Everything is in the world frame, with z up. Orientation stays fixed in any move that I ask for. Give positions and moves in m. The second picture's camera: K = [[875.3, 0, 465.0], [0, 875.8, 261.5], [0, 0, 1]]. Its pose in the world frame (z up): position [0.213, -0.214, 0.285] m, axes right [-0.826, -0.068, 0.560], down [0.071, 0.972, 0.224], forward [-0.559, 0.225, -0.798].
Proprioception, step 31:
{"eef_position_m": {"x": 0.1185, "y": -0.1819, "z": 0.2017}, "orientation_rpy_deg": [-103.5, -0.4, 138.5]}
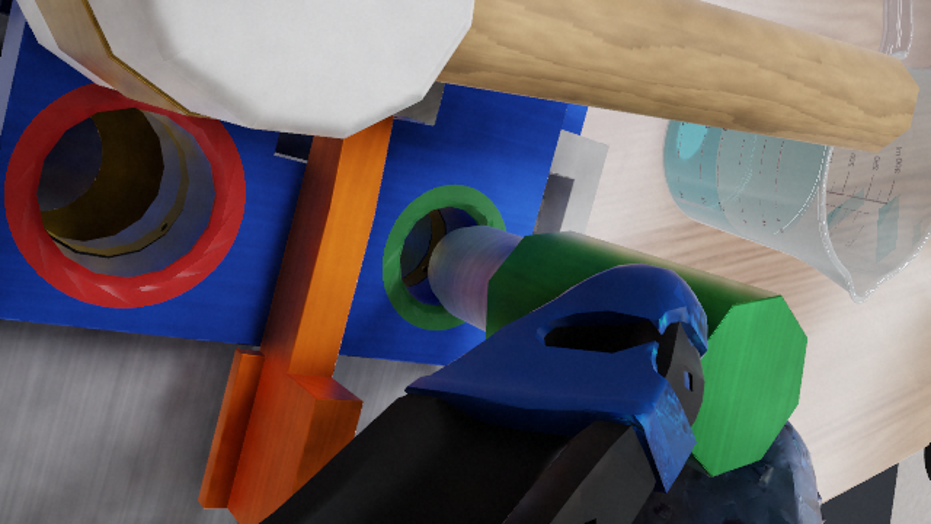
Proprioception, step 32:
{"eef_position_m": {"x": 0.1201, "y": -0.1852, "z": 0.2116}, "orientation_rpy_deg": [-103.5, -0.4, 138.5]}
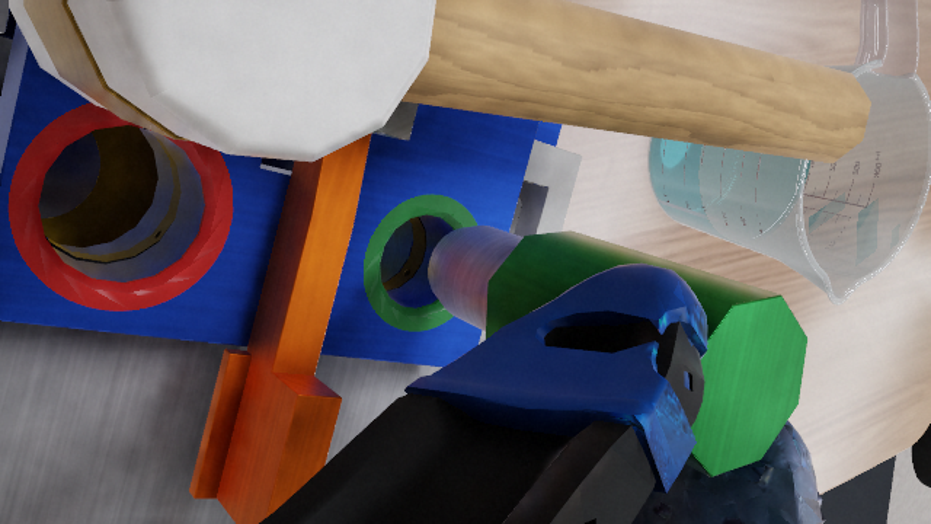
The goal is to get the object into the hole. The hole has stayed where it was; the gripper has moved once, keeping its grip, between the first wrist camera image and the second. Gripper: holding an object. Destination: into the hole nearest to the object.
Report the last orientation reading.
[-103.5, -0.4, 138.5]

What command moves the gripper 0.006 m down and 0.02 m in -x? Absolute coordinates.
{"x": 0.1001, "y": -0.1852, "z": 0.2056}
